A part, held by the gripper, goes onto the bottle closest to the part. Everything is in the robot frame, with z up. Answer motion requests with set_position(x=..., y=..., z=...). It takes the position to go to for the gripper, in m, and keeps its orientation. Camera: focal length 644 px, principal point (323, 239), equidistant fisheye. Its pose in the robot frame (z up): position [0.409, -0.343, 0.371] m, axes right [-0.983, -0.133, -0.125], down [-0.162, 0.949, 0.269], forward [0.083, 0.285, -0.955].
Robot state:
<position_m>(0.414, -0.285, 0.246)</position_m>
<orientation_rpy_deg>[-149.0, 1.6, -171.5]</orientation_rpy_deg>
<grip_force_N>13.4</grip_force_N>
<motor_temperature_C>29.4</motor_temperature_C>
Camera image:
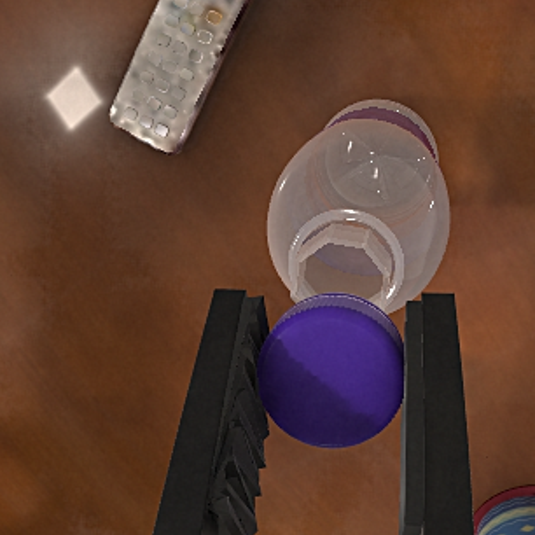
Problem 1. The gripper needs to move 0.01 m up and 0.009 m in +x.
set_position(x=0.423, y=-0.285, z=0.256)

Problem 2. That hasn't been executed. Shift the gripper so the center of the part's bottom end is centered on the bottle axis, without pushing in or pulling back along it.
set_position(x=0.417, y=-0.295, z=0.246)

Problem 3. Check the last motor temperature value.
29.4 C
